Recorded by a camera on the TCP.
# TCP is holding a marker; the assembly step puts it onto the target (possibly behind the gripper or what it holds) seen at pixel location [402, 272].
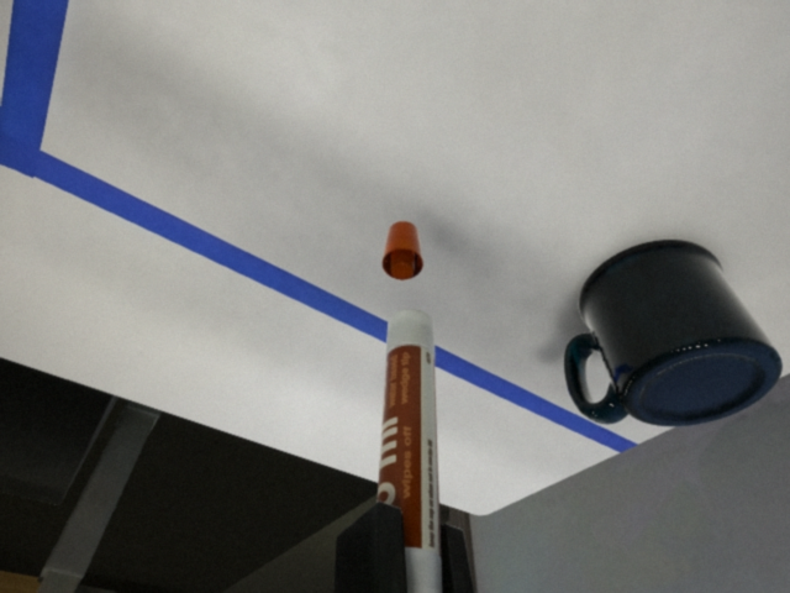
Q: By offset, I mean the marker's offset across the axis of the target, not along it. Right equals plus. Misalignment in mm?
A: 4 mm
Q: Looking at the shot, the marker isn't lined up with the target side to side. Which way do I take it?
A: Left
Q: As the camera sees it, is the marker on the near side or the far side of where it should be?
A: the near side
